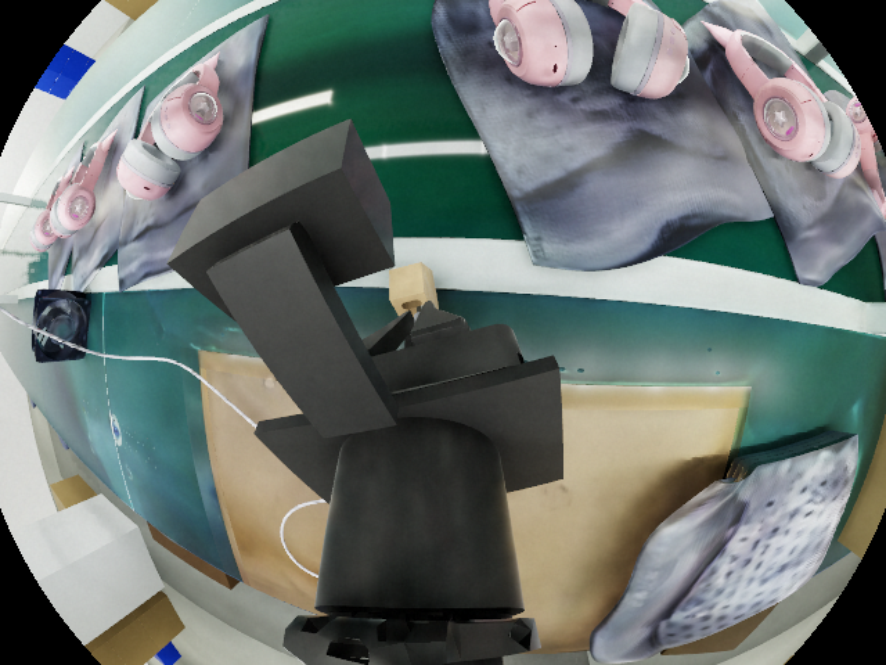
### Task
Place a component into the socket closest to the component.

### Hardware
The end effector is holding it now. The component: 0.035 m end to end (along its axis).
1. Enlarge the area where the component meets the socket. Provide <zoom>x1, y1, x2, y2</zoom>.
<zoom>330, 250, 470, 390</zoom>
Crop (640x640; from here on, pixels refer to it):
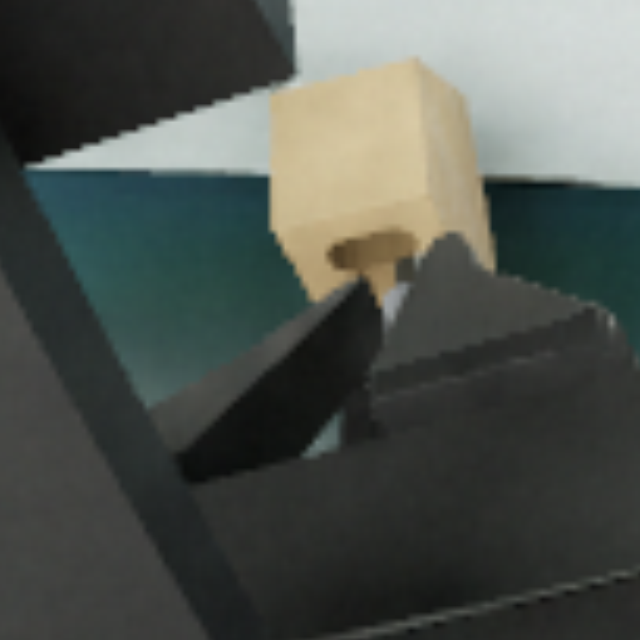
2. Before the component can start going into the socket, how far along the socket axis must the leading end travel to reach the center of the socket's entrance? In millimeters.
5 mm
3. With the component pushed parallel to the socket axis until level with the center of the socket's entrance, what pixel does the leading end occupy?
[420, 233]
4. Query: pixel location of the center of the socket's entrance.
[372, 250]
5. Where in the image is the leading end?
[423, 259]
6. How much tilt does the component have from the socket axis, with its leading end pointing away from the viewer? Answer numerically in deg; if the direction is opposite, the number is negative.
+7
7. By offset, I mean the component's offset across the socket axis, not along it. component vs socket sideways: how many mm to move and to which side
7 mm, left
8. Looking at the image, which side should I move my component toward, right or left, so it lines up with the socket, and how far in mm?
Left, 7 mm
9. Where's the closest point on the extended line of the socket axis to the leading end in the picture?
[374, 275]
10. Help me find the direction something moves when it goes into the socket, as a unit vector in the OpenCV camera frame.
[-0.11, -0.83, 0.55]
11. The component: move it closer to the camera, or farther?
Farther
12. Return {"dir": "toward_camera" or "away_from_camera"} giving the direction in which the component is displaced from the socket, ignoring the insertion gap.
{"dir": "toward_camera"}
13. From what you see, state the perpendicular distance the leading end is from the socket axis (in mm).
7 mm
